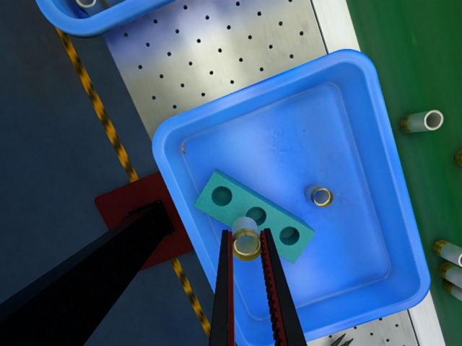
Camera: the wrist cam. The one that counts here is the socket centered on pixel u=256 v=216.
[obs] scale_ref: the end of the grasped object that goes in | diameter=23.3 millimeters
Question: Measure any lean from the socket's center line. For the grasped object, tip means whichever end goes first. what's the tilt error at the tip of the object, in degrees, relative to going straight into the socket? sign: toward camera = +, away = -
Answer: +6°

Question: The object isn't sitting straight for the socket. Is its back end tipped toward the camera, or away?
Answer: Away

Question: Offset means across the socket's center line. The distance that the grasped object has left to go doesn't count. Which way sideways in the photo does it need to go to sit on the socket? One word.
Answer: right

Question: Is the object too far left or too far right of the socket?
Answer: left

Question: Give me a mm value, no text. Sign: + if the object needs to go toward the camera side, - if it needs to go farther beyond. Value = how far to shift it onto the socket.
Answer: -10
